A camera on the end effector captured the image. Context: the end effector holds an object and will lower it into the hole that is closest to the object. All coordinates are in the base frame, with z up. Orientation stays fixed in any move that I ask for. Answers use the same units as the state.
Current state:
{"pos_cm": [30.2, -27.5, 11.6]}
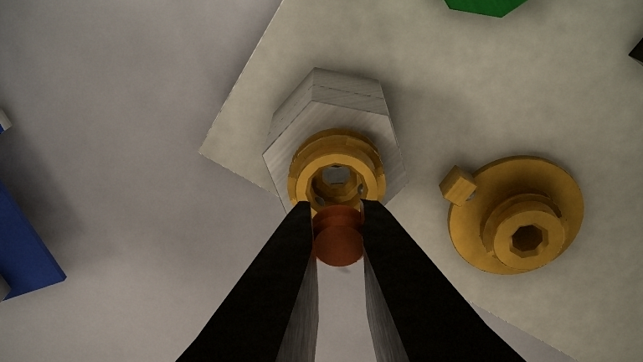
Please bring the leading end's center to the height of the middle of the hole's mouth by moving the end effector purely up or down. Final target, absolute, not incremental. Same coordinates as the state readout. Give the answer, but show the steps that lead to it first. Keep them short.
Now at [30.2, -27.5, 11.6]
Move by [0.0, 0.0, -2.0]
x: 30.2 + 0.0 = 30.2
y: -27.5 + 0.0 = -27.5
z: 11.6 - 2.0 = 9.6
Answer: [30.2, -27.5, 9.6]

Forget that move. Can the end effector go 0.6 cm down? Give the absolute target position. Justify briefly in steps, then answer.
Now at [30.2, -27.5, 11.6]
Move by [0.0, 0.0, -0.6]
x: 30.2 + 0.0 = 30.2
y: -27.5 + 0.0 = -27.5
z: 11.6 - 0.6 = 11.0
Answer: [30.2, -27.5, 11.0]
